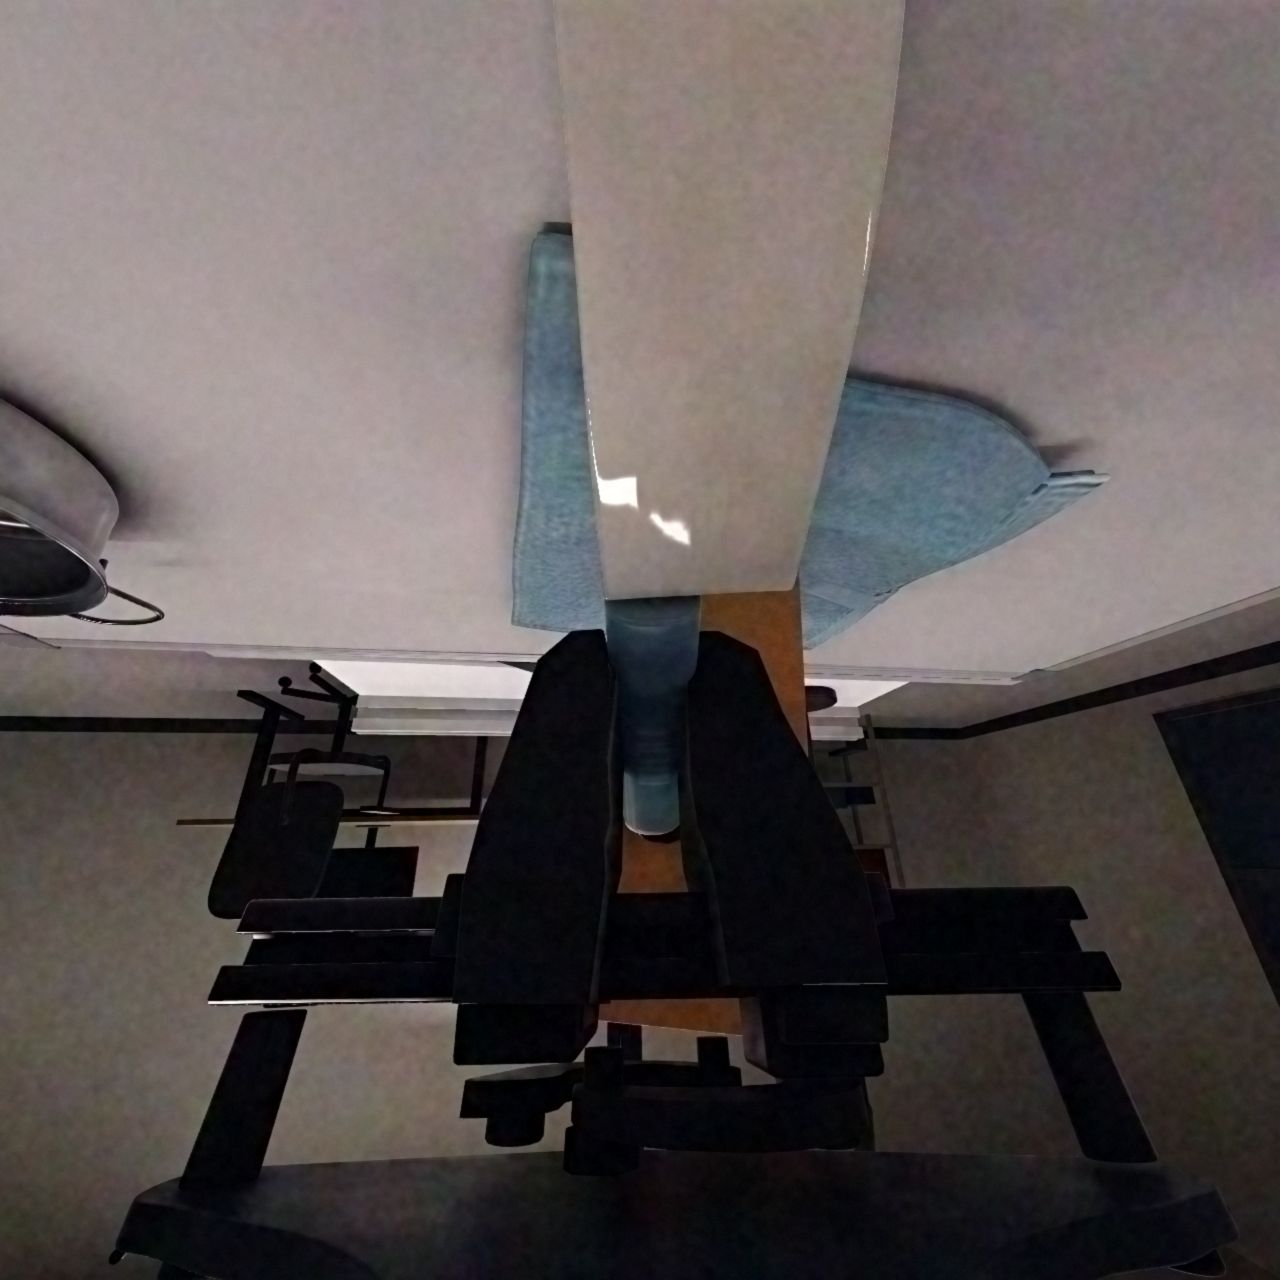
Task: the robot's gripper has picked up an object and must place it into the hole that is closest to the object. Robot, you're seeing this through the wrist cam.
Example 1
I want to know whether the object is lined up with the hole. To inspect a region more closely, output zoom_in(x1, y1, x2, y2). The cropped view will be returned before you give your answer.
zoom_in(440, 630, 790, 980)
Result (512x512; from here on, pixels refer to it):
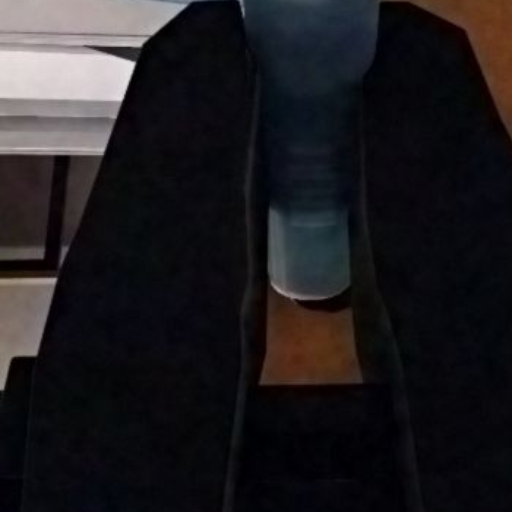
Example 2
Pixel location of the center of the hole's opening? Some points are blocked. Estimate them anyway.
(328, 260)
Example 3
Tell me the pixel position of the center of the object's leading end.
(311, 296)
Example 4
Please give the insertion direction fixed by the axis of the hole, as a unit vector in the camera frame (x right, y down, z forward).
[0.02, 0.38, 0.93]
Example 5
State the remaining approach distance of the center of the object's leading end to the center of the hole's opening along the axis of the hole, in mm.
Can't tell exactly from nearly end-on: roughly 0 to 7 mm. A look from the side would settle it.
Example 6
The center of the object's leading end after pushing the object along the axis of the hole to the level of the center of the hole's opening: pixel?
(311, 296)
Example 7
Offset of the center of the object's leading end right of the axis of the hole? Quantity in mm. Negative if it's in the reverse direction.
-2.9
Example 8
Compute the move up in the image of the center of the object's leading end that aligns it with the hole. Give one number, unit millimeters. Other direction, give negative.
+5.7
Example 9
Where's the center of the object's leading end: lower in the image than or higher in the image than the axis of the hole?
lower
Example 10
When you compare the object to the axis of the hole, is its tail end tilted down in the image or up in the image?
up
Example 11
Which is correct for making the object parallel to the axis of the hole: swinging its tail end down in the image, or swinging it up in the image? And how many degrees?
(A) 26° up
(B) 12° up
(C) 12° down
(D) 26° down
D
